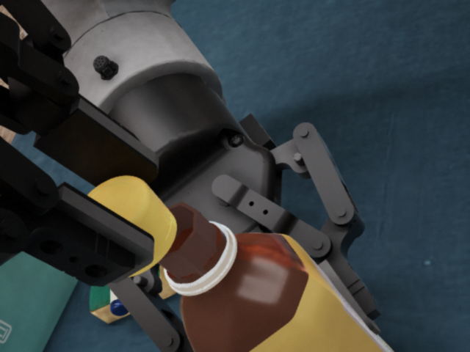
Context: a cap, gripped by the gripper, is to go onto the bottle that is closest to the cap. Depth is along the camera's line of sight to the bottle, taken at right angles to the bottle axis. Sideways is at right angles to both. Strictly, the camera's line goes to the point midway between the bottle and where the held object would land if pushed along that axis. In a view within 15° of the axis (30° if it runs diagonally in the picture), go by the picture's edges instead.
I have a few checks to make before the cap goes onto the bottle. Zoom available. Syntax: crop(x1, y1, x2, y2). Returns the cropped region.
crop(50, 150, 250, 350)
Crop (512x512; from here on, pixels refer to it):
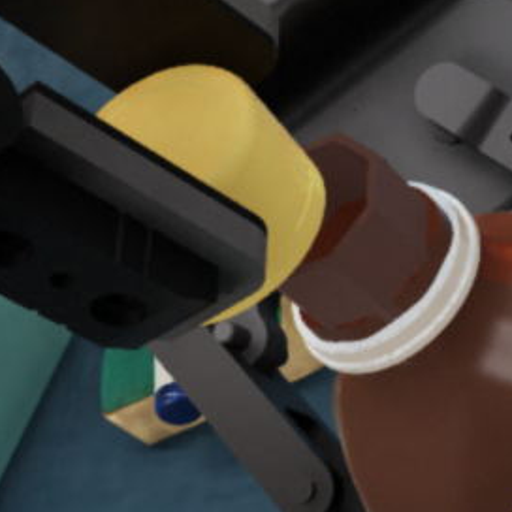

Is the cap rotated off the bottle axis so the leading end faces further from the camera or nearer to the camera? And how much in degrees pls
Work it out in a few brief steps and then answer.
If it were straight, the cap would be seen about 52° from end-on
It's seen about 48° from end-on
Its tail end leans 52 - 48 = 4° nearer to the camera, so its leading end points further from the camera
Answer: Further, 4°

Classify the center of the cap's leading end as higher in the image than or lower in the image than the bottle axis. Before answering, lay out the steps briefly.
Leading end at (228, 235), bottle at (306, 205)
Gap along the axis ≈ 8.7 mm
Pushed straight on, it lands at (266, 267)
Its miss has a component of 73.1 px toward the bottom of the picture
Scale that way ≈ 7.31 px/mm
Offset = 73.1 / 7.31 = 10.0 mm
Answer: Lower

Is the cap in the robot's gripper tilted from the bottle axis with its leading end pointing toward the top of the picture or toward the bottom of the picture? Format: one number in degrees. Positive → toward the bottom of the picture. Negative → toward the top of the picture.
5
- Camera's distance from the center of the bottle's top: 24.2 cm
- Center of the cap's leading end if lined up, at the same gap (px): (269, 171)
